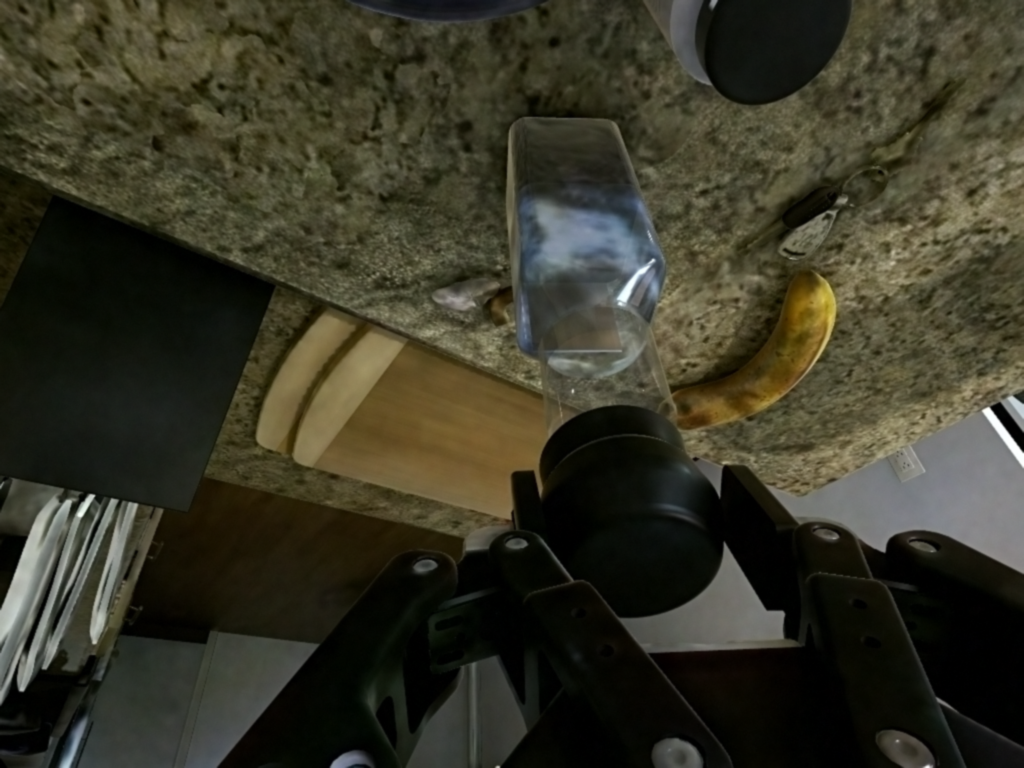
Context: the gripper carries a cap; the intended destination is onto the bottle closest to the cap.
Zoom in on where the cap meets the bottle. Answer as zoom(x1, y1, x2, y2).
zoom(420, 330, 770, 680)
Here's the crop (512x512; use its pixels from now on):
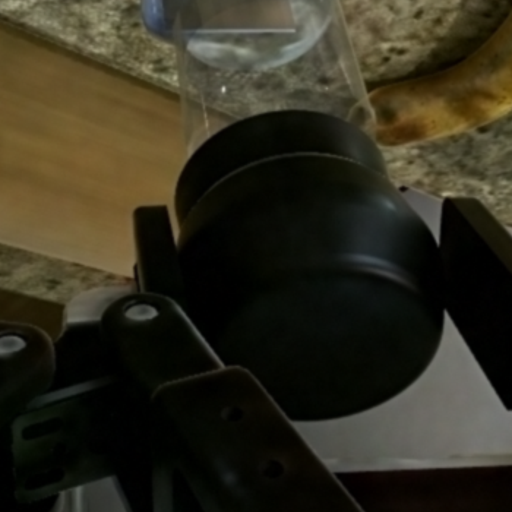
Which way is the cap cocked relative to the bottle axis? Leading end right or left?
Left
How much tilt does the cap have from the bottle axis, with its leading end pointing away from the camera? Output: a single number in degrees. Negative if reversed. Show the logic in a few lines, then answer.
If it were straight, the cap would be seen about 59° from end-on
It's seen about 42° from end-on
Its rear end leans 59 - 42 = 17° towards the camera, so its leading end points away from the camera
=> 17
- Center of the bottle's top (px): (281, 152)
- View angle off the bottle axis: 57 deg
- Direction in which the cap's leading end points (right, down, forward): [-0.02, -0.54, 0.84]
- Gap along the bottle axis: 11.5 mm
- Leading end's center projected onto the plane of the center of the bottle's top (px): (273, 154)
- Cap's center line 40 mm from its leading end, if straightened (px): (315, 375)
